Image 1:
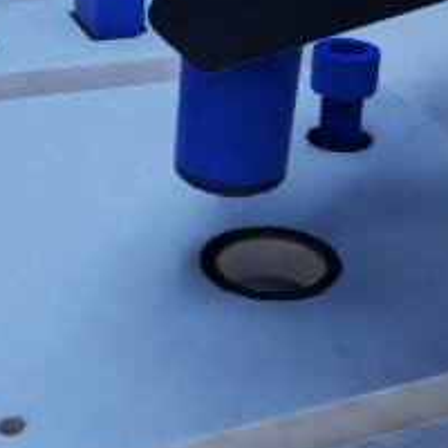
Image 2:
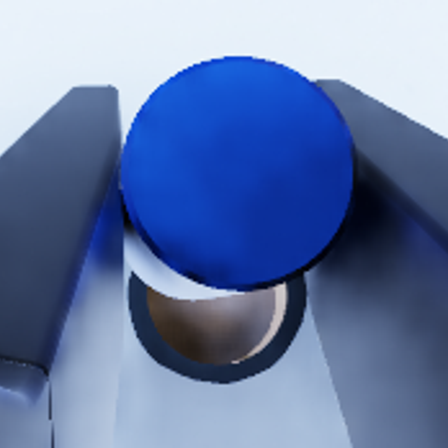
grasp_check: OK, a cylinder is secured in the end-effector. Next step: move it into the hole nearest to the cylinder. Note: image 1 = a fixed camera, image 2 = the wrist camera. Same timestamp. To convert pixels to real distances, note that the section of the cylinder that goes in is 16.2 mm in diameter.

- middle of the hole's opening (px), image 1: (271, 261)
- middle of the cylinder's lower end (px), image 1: (229, 169)
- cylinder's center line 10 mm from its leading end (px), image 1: (236, 107)
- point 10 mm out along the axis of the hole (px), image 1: (275, 204)
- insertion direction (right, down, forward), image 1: [-0.05, 0.89, 0.45]
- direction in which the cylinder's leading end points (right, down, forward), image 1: [-0.10, 0.86, 0.50]
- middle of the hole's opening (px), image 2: (217, 294)
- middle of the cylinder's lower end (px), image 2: (193, 225)
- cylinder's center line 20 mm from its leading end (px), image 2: (206, 208)
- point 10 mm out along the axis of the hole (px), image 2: (229, 287)
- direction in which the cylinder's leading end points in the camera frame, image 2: [-0.05, 0.21, 0.98]
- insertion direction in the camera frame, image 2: [-0.10, 0.27, 0.96]
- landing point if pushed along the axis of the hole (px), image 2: (176, 244)
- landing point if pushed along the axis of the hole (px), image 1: (225, 272)
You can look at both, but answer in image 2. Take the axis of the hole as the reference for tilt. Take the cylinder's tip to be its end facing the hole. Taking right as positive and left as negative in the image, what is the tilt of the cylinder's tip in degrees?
3°
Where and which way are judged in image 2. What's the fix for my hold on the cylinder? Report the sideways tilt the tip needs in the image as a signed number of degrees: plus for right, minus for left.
-3°
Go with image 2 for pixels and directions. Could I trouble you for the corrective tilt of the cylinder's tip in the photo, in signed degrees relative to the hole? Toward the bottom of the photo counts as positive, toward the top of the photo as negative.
+4°
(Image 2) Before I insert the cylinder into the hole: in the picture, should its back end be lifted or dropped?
Lifted
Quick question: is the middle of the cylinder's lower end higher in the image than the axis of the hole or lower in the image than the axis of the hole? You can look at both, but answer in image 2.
higher
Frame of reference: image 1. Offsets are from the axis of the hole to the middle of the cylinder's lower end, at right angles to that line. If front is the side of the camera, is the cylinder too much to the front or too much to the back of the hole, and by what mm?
Too much to the front, 4.0 mm.
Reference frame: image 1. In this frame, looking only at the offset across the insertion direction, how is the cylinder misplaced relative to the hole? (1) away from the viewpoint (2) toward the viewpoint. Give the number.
2
